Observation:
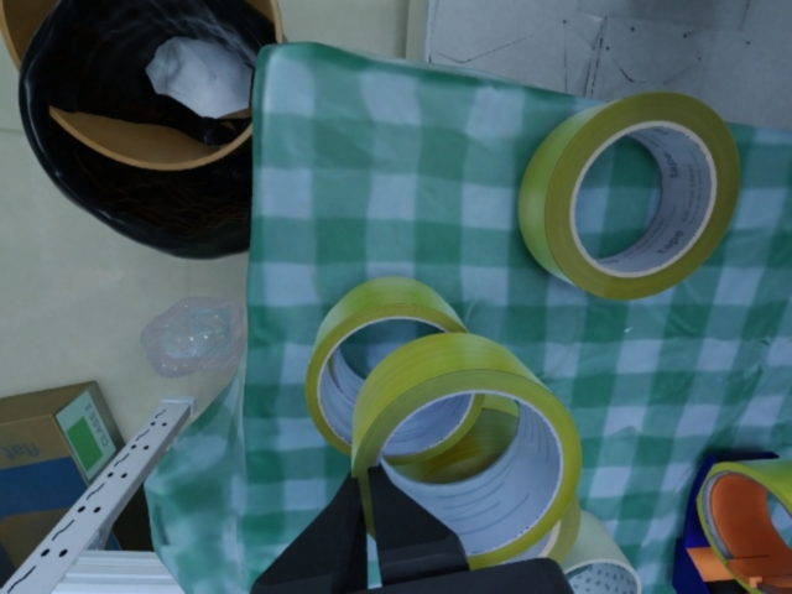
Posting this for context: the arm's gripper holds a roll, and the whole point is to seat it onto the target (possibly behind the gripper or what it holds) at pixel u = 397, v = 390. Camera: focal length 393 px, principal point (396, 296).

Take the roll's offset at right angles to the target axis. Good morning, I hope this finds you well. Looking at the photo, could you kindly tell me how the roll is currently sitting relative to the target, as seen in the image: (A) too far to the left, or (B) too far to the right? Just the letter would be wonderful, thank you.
B

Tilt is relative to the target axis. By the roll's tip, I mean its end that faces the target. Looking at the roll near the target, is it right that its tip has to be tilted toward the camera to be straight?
Yes

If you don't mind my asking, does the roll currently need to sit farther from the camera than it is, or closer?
closer
